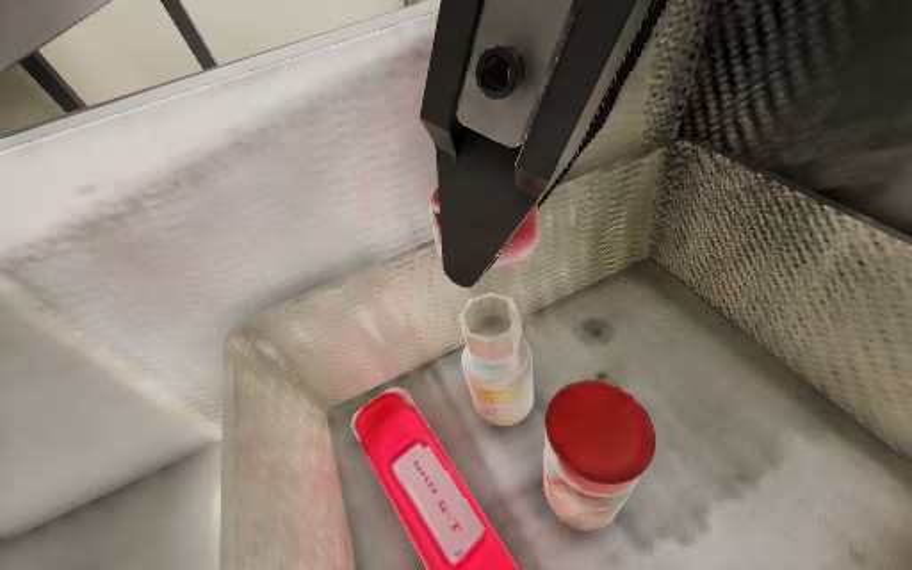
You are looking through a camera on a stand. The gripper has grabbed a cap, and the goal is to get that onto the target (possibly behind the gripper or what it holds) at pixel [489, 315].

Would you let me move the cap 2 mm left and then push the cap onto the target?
No. Swing the cap's top 3.8° left and 15.5° closer to the camera, pivoting on its lower end. Then make that move, and push it straight on.
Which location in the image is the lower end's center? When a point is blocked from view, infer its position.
(486, 243)
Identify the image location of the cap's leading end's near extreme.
(491, 269)
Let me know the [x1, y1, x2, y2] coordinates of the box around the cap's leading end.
[436, 223, 537, 269]
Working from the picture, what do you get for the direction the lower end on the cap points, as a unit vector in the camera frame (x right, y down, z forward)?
[0.11, 0.84, 0.54]
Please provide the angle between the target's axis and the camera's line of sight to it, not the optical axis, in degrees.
36.6
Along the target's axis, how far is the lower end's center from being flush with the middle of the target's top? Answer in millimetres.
28 mm
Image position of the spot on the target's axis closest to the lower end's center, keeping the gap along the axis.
(477, 243)
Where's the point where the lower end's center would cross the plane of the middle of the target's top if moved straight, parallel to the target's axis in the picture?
(496, 317)
